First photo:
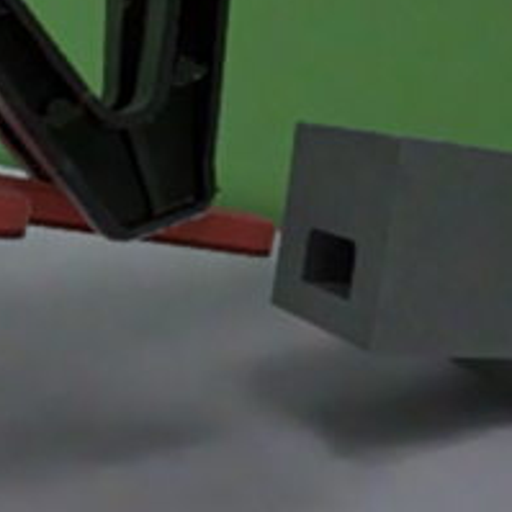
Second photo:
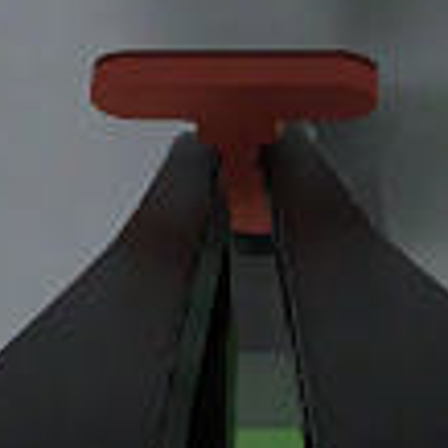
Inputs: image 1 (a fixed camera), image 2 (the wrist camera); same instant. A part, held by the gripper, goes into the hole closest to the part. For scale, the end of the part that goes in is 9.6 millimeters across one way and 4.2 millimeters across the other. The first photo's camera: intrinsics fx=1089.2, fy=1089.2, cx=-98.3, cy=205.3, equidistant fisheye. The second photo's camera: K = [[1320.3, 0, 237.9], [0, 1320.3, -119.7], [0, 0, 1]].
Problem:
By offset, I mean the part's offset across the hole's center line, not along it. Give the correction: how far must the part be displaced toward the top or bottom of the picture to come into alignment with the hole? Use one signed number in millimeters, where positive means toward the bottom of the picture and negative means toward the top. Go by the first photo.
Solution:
+2.7 mm
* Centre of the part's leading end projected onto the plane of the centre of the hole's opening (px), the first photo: (340, 242)
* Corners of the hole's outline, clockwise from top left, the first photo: (309, 225), (358, 242), (348, 301), (301, 280)
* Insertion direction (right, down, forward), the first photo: [0.99, 0.08, 0.15]
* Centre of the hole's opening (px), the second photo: (280, 230)
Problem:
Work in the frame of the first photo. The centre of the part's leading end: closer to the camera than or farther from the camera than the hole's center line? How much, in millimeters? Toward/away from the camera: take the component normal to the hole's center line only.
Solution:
Closer, 2.6 mm
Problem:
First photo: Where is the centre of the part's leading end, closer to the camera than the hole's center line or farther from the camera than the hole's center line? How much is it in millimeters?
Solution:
Closer, 2.6 mm
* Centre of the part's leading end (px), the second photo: (257, 219)
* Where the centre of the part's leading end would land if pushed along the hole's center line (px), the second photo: (264, 251)
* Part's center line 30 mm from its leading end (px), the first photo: (40, 202)
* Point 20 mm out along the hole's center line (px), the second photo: (268, 165)
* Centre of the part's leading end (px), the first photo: (270, 236)
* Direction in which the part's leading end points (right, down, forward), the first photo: [0.98, 0.14, 0.14]
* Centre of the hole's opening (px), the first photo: (328, 262)
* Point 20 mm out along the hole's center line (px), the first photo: (190, 251)
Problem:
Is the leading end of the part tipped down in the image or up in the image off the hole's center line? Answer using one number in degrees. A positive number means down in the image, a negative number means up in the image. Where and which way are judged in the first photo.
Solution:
3
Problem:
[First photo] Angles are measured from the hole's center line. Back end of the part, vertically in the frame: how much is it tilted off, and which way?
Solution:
3°, up
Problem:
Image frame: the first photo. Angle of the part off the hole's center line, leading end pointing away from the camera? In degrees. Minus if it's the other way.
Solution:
-1
